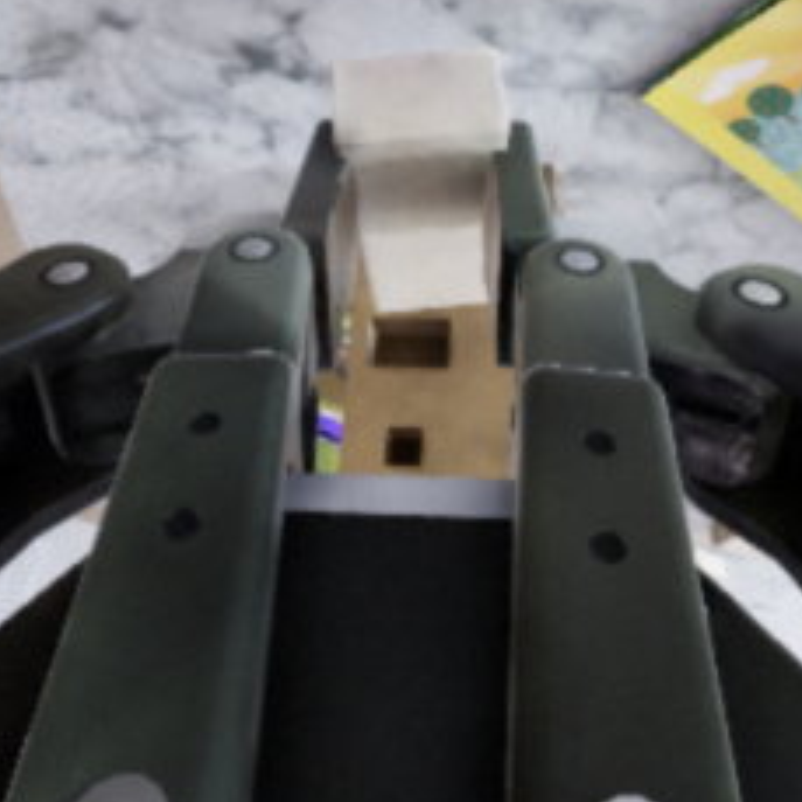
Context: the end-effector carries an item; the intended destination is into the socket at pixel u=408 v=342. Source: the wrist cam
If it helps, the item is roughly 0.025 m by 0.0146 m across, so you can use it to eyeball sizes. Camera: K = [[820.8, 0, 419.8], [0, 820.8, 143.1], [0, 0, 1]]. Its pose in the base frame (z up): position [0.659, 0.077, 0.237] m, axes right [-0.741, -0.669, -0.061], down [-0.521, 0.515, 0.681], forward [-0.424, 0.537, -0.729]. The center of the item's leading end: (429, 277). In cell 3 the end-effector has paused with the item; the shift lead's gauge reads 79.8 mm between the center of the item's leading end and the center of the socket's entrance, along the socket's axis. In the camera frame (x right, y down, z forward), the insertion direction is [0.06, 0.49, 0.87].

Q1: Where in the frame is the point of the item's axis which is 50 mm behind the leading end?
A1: (422, 174)
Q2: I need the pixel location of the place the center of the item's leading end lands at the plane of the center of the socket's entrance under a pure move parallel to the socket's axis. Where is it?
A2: (443, 366)
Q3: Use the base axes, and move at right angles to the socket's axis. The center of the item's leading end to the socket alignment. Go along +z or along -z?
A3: -z
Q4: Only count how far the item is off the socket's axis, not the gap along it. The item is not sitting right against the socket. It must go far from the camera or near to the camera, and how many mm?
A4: Far from the camera, by 10 mm.
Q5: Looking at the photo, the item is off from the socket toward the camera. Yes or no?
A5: Yes
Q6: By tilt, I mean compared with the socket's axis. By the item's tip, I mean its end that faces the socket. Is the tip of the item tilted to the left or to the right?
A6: The tip is tilted to the left.
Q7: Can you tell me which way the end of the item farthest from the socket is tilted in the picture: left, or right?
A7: Right
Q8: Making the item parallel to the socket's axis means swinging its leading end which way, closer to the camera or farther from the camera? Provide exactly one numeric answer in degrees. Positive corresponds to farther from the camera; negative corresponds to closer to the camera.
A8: 0
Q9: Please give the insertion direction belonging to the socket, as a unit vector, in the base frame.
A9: [-0.67, 0.67, -0.31]
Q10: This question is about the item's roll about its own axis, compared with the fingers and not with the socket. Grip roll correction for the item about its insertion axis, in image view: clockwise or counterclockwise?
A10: clockwise
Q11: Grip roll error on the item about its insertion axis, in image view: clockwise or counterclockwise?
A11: counterclockwise
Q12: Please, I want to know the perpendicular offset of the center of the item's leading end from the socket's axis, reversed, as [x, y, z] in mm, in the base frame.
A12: [9.6, 6.4, -7.0]
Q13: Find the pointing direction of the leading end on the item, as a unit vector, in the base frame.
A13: [-0.65, 0.70, -0.30]
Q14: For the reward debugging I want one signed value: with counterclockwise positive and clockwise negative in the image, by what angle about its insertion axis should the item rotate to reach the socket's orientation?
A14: -8°
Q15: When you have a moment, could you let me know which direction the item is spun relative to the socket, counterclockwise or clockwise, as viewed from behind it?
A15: Counterclockwise
